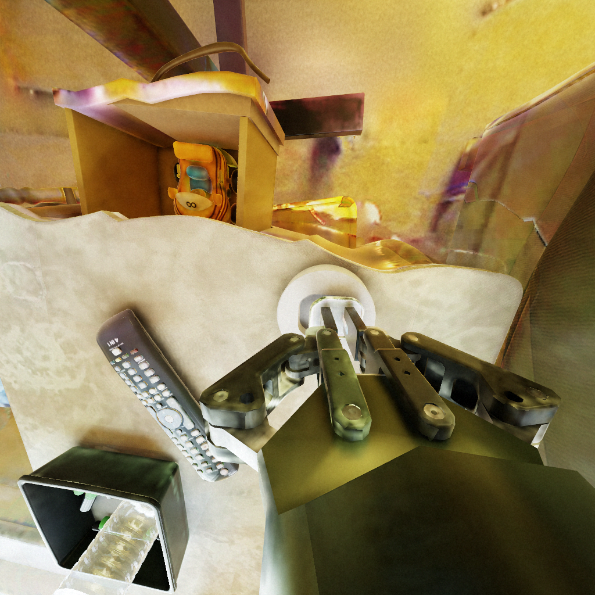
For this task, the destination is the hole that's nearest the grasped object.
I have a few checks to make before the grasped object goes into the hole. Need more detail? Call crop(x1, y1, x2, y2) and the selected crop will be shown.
crop(260, 230, 400, 370)
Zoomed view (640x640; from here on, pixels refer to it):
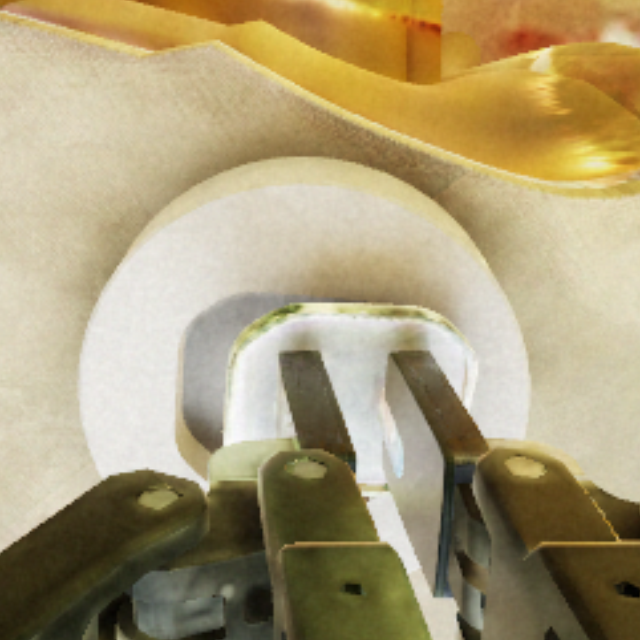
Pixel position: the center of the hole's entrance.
[297, 401]
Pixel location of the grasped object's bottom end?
[345, 397]
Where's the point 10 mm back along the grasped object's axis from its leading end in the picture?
[354, 432]
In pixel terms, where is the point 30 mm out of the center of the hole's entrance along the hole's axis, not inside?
[294, 481]
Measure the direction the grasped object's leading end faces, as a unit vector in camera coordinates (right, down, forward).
[-0.01, -0.47, 0.88]
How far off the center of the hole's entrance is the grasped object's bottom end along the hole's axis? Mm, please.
5.0 mm
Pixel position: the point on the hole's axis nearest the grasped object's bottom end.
[297, 413]
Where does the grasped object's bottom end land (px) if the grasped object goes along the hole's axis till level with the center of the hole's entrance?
[344, 386]
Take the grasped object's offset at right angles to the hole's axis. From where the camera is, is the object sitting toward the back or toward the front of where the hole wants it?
front
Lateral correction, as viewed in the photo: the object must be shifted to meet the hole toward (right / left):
Left
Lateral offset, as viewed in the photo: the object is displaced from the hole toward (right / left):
Right
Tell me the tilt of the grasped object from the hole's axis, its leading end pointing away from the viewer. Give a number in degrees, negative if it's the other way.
-11
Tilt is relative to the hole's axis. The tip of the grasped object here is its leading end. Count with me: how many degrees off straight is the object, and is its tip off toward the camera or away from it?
11 degrees, toward the camera.
